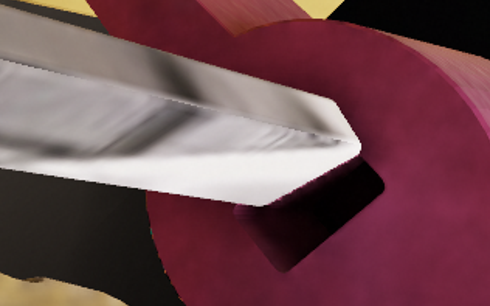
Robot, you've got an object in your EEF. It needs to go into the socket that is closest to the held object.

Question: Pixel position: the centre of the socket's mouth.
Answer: (305, 199)
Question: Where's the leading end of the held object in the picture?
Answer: (302, 153)
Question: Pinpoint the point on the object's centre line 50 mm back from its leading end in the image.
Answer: (68, 101)
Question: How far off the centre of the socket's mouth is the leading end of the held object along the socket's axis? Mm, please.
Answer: 2.5 mm
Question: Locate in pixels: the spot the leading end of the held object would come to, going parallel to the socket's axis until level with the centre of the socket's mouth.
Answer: (310, 154)
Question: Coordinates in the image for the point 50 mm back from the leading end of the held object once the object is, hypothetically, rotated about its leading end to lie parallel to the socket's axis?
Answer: (84, 142)
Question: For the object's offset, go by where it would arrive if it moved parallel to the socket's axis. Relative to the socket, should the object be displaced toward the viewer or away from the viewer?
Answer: Away from the viewer
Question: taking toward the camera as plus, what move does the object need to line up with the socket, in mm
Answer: -1.2 mm
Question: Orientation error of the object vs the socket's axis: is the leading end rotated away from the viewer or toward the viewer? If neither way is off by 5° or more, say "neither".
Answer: neither
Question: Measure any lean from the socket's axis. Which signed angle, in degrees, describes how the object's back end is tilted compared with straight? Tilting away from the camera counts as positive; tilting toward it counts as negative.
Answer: +2°
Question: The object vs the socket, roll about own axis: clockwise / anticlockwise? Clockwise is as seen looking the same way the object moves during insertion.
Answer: clockwise
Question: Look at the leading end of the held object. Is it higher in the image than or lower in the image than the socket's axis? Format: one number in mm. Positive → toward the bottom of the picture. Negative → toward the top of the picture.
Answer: -6.0
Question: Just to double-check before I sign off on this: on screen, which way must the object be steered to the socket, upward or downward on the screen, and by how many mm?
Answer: Downward, 6.0 mm
